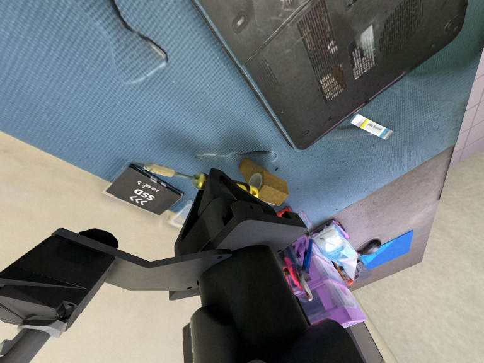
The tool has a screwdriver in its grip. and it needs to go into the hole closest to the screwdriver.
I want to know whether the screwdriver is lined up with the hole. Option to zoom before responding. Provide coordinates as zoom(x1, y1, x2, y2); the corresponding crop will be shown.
zoom(200, 150, 300, 250)
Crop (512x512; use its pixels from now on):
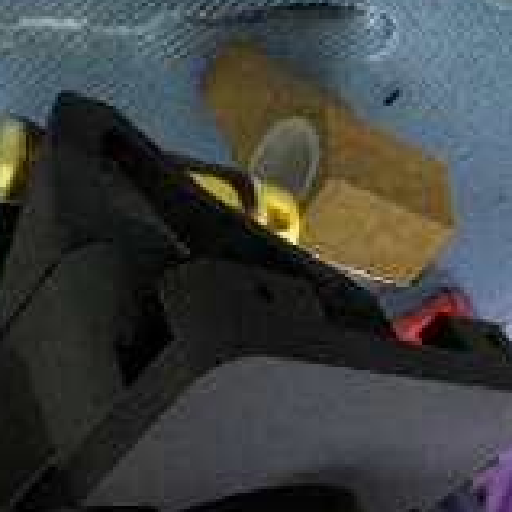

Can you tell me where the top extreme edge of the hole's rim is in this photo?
(298, 125)

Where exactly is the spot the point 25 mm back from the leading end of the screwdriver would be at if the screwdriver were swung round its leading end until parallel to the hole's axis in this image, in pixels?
(209, 202)

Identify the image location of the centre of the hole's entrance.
(280, 169)

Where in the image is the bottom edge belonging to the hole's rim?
(263, 213)

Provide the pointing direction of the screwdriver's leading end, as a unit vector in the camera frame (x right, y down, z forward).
[0.78, 0.23, 0.58]

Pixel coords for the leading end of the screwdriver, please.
(285, 230)

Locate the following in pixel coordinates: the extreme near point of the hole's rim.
(307, 179)

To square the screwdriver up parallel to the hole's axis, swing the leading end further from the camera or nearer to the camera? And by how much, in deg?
6 degrees nearer

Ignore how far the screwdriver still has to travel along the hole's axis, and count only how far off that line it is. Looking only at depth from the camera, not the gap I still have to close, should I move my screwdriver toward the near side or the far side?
Toward the far side.

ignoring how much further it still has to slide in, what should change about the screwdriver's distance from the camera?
make it farther

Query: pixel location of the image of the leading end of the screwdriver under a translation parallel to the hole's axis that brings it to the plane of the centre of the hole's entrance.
(293, 233)

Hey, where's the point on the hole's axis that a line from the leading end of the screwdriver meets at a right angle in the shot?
(273, 166)

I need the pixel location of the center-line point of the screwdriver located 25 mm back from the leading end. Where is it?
(212, 212)

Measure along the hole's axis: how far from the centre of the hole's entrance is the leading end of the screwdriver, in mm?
2.8 mm
